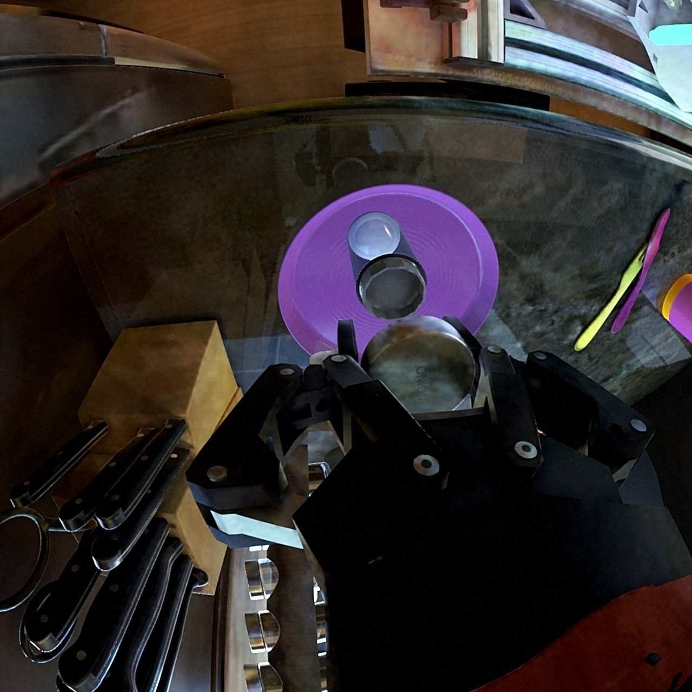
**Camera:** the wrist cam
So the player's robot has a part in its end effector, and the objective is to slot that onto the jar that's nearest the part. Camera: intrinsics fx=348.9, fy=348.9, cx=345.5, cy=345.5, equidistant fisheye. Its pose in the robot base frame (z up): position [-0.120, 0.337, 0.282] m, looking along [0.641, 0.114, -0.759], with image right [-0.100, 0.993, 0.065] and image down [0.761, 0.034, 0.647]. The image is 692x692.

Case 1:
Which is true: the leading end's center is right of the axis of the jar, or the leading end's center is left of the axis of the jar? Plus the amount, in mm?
left, 1.3 mm
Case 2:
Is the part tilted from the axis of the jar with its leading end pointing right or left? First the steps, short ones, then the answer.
Leading end at (414, 364)
10 mm back along its center line: (420, 378)
If it were straight, that would be at (419, 382)
The difference has a component of 1.7 px right
At about 2.64 px/mm, that's 1.7 / 2.64 = 0.6 mm
Its tail end leans asin(0.6 / 10) = 3° that way, so its leading end points left
Answer: left
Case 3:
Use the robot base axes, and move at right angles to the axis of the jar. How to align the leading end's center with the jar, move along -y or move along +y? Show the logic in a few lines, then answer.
Move right ≈ 1.3 mm, along [-0.43, 0.90, 0.00]
Move farther from the camera ≈ 11.8 mm, along [0.90, 0.43, 0.00]
y: 1.3 × 0.9 + 11.8 × 0.43 = 6.2 mm
Answer: +y
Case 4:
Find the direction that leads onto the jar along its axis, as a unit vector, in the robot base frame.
[0.00, 0.00, -1.00]
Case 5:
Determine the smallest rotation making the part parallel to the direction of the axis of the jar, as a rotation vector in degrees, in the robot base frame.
[-1, 11, 0]
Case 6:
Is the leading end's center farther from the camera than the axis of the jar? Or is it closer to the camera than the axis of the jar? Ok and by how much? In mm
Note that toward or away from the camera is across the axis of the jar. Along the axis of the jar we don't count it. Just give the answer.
closer, 11.8 mm
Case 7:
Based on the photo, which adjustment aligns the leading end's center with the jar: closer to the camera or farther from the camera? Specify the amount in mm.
farther, 11.8 mm
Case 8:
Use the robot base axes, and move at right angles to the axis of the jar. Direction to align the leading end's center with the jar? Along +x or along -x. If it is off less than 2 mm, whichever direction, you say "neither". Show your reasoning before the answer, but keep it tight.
Move right ≈ 1.3 mm, along [-0.43, 0.90, 0.00]
Move farther from the camera ≈ 11.8 mm, along [0.90, 0.43, 0.00]
x: 1.3 × -0.43 + 11.8 × 0.9 = 10.1 mm
Answer: +x
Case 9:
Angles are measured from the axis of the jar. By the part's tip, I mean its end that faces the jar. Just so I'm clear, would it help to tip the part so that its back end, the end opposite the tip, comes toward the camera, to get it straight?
No
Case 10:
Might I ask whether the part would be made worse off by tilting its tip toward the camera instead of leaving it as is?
No
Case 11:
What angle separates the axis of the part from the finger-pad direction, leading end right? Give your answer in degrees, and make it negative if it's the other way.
0
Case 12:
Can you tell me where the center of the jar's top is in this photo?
(394, 295)
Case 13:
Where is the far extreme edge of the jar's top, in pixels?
(402, 319)
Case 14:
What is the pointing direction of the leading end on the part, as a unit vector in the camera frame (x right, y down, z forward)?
[-0.06, -0.50, 0.87]
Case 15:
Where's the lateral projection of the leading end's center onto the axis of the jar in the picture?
(422, 382)
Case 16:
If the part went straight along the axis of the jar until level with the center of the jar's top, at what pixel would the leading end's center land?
(387, 279)
